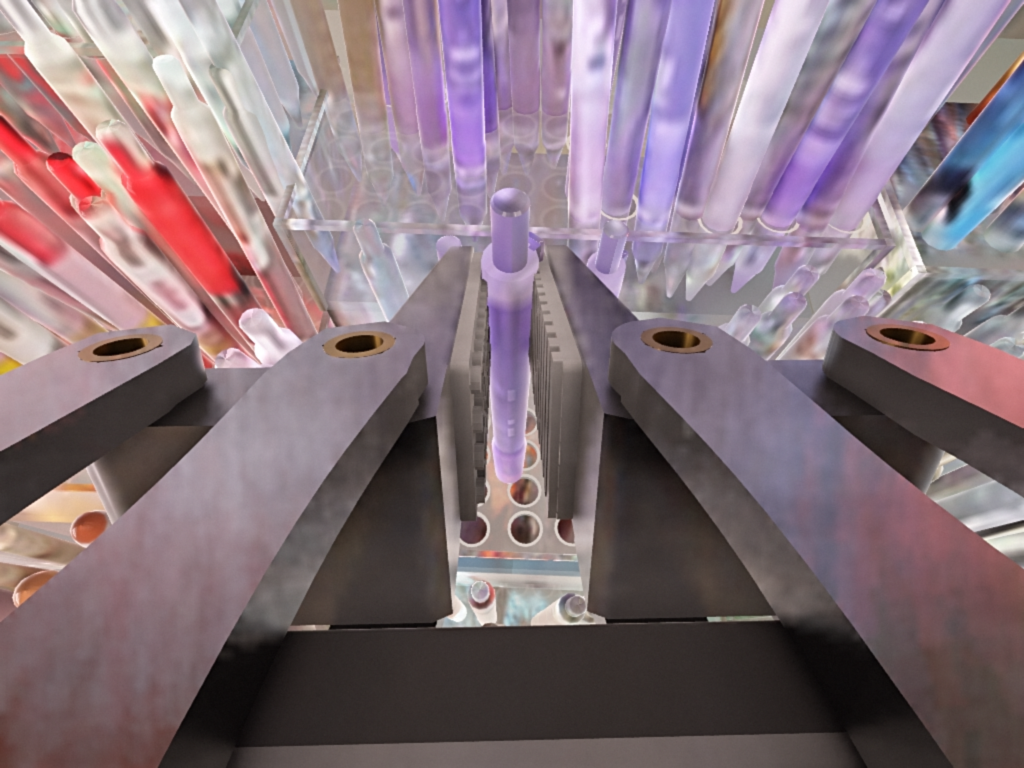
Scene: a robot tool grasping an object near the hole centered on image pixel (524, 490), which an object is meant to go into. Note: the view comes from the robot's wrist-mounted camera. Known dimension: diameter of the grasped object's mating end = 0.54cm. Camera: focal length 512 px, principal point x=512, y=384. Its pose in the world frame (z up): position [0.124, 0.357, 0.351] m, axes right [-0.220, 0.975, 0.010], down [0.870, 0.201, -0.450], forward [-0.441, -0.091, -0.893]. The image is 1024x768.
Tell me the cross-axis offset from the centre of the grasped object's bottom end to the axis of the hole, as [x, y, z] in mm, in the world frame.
[1.4, 6.7, 0.0]

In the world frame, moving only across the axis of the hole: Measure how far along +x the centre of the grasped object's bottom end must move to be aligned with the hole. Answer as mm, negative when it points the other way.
1.4

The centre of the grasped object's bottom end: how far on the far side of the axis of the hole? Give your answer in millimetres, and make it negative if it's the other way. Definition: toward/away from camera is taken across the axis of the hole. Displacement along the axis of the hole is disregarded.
2.4

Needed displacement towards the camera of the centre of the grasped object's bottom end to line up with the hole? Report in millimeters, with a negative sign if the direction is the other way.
2.4

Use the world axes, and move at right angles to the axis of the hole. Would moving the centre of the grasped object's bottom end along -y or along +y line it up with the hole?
+y

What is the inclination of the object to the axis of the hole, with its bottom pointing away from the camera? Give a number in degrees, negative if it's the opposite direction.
0

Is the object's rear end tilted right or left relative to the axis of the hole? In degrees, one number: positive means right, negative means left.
0

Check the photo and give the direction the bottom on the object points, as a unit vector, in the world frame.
[0.01, 0.01, -1.00]

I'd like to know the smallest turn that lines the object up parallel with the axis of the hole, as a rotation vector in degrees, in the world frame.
[0, 0, 0]

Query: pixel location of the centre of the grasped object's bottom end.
x=509, y=482

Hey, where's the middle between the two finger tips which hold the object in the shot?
x=509, y=307

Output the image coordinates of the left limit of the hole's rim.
x=510, y=489

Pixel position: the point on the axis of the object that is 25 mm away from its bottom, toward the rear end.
x=509, y=462

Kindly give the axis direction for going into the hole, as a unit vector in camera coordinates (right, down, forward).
[-0.01, 0.45, 0.89]

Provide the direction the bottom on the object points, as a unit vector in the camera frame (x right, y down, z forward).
[-0.01, 0.46, 0.89]

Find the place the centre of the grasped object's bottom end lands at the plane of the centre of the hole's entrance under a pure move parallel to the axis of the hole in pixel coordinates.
x=509, y=483
